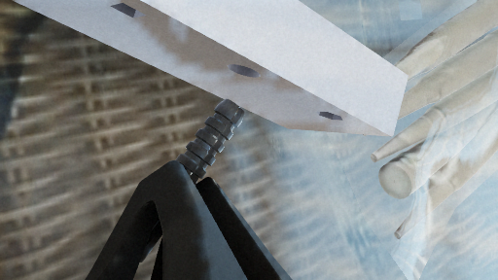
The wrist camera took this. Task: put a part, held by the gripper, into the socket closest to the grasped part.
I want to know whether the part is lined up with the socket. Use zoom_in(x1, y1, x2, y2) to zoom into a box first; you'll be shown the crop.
zoom_in(130, 40, 310, 220)
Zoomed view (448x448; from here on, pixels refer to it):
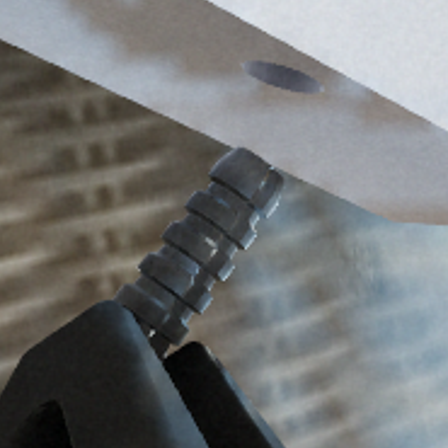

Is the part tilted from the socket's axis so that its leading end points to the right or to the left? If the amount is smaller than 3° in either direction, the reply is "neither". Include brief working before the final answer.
Leading end at (262, 162)
20 mm back along its center line: (163, 297)
If it were straight, that would be at (215, 322)
The difference has a component of 56.3 px to the left
At about 8.52 px/mm, that's 56.3 / 8.52 = 6.6 mm
Its tail end leans asin(6.6 / 20) = 19° that way, so its leading end points to the right
Answer: right

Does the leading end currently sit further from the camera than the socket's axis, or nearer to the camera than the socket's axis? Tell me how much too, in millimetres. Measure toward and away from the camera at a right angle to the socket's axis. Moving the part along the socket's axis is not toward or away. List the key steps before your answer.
Leading end at (262, 162), socket at (282, 77)
Gap along the axis ≈ 9.9 mm
Pushed straight in, it lands at (285, 84)
Its miss has a component of 6.1 px further from the camera
Scale that way ≈ 2.13 px/mm
Offset = 6.1 / 2.13 = 2.9 mm
Answer: 2.9 mm further

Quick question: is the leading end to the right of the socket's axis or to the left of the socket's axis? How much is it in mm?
0.6 mm right

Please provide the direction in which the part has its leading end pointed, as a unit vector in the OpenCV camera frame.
[0.58, -0.80, 0.14]

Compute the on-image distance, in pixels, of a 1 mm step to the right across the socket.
8.4
